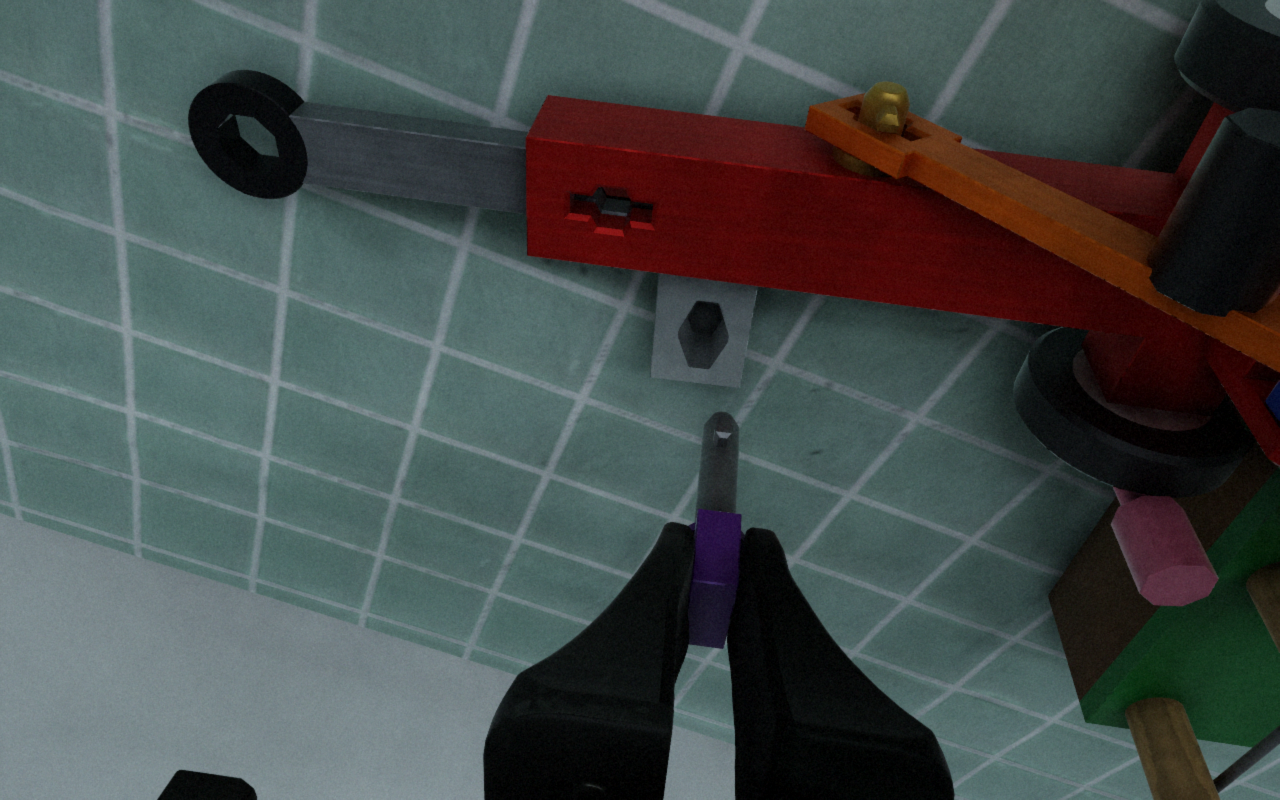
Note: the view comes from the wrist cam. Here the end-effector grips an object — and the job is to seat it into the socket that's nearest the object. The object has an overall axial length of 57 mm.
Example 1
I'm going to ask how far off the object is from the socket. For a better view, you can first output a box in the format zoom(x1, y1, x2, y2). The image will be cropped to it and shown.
zoom(490, 260, 910, 680)
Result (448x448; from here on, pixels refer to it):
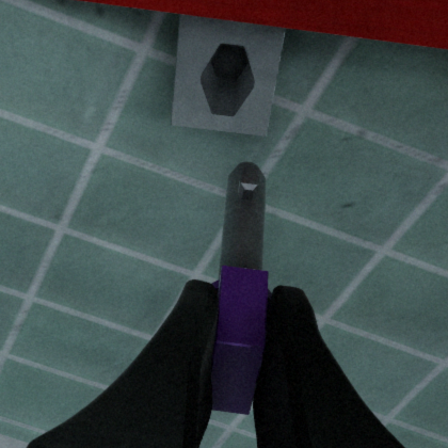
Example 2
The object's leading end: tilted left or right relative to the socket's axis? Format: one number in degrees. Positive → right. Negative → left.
0
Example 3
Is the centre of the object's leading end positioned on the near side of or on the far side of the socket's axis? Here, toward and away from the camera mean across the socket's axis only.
Far side
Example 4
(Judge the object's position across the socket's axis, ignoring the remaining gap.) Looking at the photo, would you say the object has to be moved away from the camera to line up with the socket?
No
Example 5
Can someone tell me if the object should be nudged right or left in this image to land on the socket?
It should be nudged left.
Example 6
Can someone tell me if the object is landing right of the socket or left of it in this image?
It's landing right of it.
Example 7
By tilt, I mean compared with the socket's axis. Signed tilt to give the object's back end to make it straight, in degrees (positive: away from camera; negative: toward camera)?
-3°
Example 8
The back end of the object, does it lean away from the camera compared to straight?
Yes
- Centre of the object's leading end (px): [247, 166]
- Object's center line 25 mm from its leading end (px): [242, 249]
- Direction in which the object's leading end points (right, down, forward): [0.12, -0.70, 0.71]
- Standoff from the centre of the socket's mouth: 12.0 mm
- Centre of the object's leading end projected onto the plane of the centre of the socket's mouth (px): [249, 133]
